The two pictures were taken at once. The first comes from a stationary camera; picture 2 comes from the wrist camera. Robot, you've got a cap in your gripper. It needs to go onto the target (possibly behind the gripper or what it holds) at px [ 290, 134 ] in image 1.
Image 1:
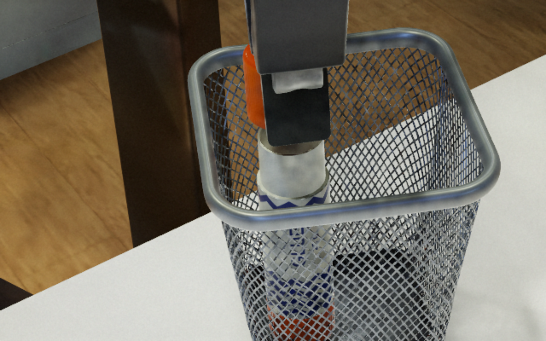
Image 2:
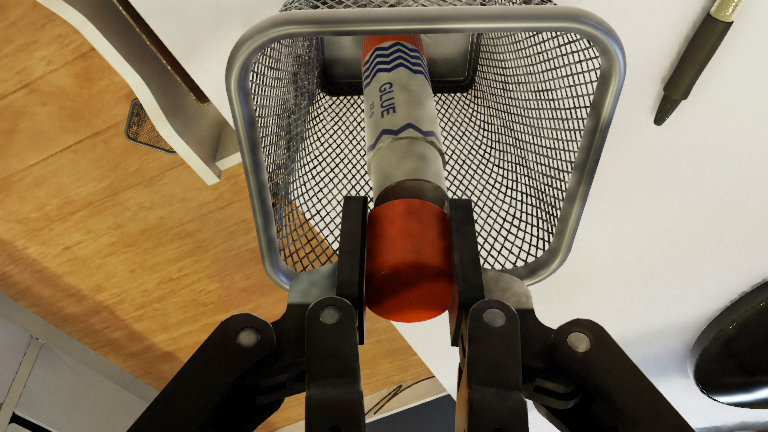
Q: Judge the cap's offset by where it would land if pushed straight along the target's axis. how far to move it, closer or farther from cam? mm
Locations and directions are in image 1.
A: closer, 2 mm
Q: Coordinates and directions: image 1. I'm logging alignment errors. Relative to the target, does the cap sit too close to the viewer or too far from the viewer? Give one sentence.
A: It sits too far from the viewer.
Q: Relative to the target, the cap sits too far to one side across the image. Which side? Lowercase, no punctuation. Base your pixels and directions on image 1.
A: left
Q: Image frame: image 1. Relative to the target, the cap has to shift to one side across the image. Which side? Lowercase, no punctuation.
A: right
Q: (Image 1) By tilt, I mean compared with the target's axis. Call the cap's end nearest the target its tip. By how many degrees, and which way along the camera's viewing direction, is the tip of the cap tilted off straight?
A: 3° toward the camera
